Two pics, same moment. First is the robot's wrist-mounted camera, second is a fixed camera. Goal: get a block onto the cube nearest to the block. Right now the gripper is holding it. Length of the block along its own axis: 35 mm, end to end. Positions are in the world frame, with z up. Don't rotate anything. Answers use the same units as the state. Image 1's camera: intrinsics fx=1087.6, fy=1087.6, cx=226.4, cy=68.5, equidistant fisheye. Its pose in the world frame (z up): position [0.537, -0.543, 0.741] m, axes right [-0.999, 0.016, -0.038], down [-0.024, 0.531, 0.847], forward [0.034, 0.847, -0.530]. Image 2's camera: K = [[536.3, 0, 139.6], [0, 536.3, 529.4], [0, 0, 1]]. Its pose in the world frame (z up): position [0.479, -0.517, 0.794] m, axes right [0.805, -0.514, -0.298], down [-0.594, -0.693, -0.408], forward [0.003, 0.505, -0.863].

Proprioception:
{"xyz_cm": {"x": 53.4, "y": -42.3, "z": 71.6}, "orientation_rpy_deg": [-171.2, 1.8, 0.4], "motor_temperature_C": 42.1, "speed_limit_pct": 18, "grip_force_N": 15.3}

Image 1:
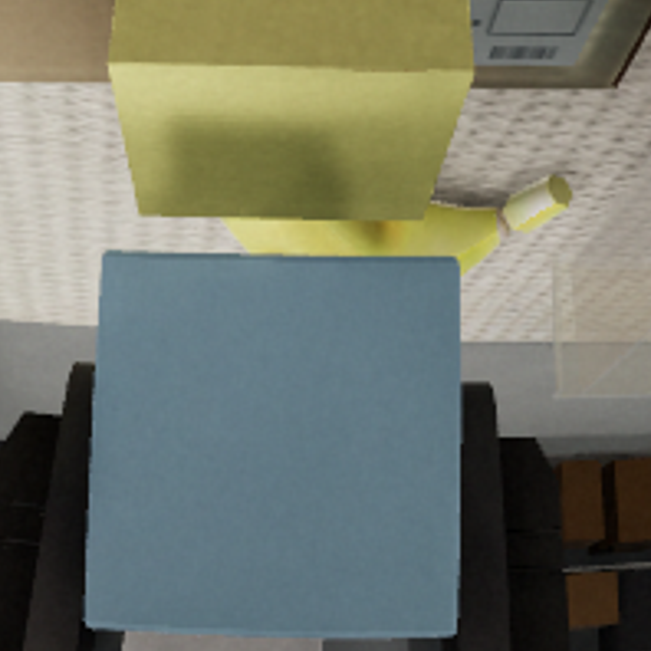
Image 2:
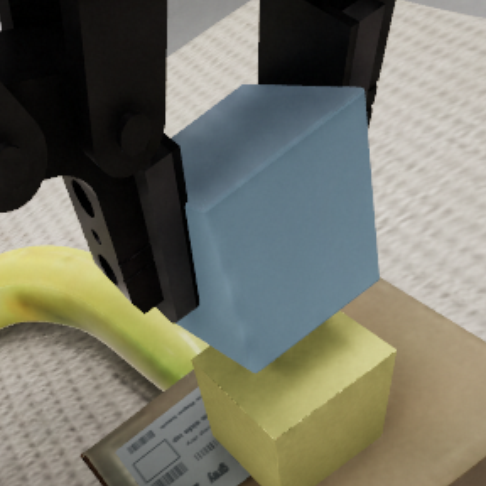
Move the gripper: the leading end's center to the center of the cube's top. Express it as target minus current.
{"x": 0.0, "y": -0.5, "z": -1.2}

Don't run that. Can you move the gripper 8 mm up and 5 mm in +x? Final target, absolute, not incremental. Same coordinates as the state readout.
{"x": 53.9, "y": -42.3, "z": 72.4}
